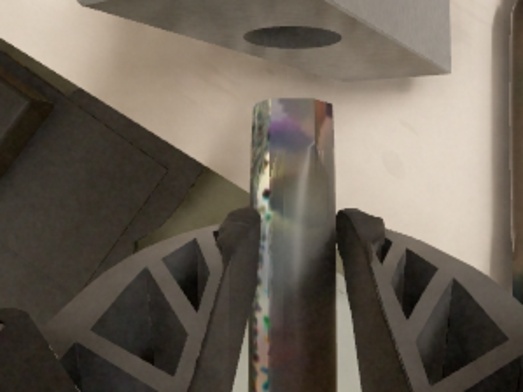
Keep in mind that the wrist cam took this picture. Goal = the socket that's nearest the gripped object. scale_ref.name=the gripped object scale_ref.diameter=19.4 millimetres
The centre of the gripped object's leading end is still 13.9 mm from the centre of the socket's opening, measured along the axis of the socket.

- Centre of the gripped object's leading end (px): (292, 103)
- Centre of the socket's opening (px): (292, 38)
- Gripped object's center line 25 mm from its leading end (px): (293, 214)
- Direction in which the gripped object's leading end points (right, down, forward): [-0.01, -0.99, 0.13]
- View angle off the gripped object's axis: 82°
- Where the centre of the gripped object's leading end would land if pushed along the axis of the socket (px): (293, 44)
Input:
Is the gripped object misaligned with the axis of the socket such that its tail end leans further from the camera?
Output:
No
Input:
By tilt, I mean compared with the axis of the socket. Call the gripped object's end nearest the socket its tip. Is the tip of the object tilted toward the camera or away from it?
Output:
away
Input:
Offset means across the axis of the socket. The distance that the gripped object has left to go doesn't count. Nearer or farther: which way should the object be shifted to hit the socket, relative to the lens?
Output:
Nearer
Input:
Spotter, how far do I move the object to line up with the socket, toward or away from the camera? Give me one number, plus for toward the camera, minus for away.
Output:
+5.6 mm
